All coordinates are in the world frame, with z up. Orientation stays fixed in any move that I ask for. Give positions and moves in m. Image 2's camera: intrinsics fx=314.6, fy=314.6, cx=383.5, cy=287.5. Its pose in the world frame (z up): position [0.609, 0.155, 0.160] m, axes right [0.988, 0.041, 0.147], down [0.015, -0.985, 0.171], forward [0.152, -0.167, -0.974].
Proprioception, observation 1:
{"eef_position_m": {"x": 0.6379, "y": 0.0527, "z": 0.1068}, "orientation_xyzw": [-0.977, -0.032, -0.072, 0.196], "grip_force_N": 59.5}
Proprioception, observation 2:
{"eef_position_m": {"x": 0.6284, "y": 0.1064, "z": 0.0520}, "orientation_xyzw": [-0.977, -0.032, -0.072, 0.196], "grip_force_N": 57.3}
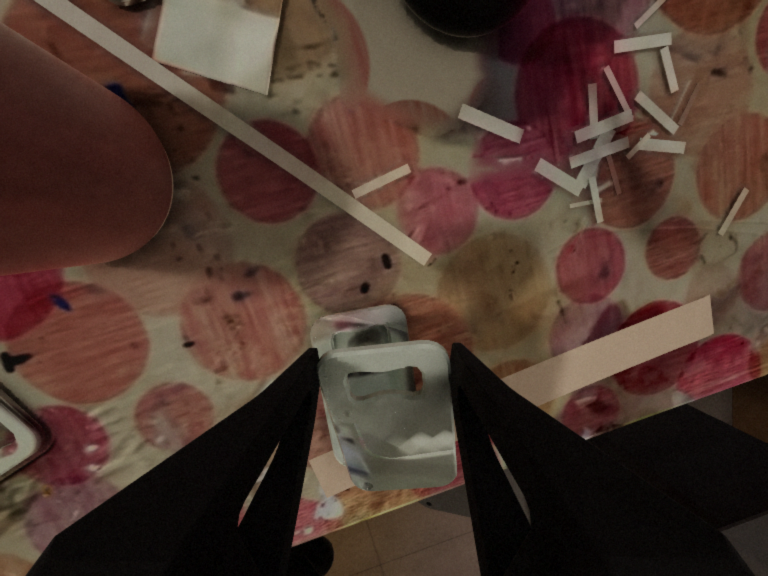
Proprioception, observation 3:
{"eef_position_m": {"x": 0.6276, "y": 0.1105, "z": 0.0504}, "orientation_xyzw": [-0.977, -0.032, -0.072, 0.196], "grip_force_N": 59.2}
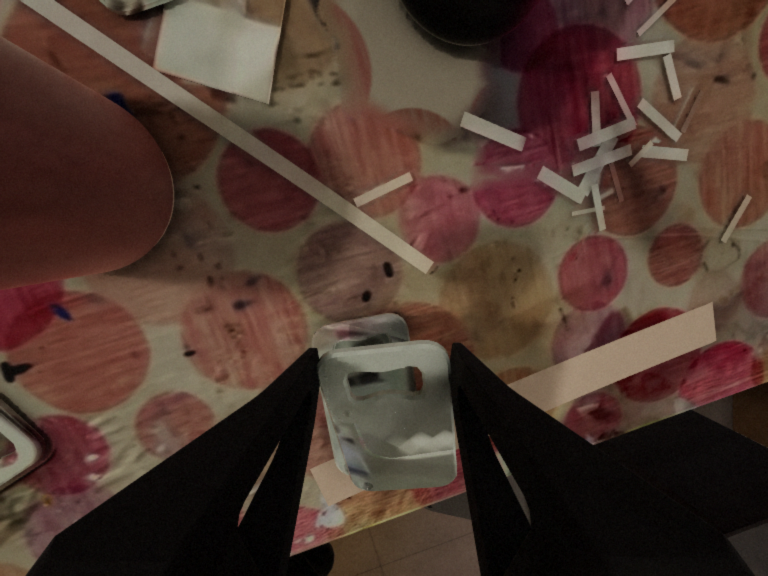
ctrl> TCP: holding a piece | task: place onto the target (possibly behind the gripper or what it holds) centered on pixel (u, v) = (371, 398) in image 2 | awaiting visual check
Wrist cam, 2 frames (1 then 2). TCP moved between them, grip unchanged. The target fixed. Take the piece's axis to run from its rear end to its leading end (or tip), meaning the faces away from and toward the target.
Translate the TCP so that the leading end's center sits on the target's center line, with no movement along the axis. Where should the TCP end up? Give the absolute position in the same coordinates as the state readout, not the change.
{"x": 0.6217, "y": 0.1041, "z": 0.0504}
